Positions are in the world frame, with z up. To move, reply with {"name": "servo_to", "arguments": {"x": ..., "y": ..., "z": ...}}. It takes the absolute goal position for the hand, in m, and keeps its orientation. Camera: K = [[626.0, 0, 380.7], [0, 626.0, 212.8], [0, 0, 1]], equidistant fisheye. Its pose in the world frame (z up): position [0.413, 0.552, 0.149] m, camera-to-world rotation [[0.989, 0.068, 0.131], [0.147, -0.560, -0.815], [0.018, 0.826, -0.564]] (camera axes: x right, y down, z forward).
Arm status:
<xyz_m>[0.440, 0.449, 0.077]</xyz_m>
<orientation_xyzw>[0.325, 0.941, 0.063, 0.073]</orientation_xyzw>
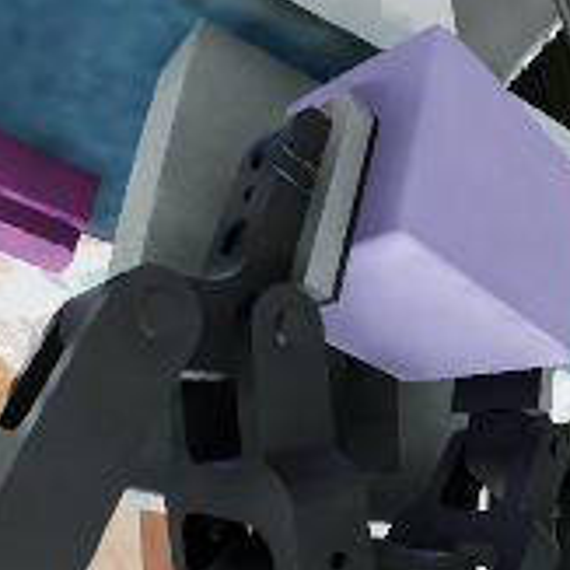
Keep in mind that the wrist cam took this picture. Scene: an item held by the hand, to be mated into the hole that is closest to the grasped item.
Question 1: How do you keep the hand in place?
{"name": "servo_to", "arguments": {"x": 0.440, "y": 0.449, "z": 0.077}}
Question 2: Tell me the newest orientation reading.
[0.325, 0.941, 0.063, 0.073]
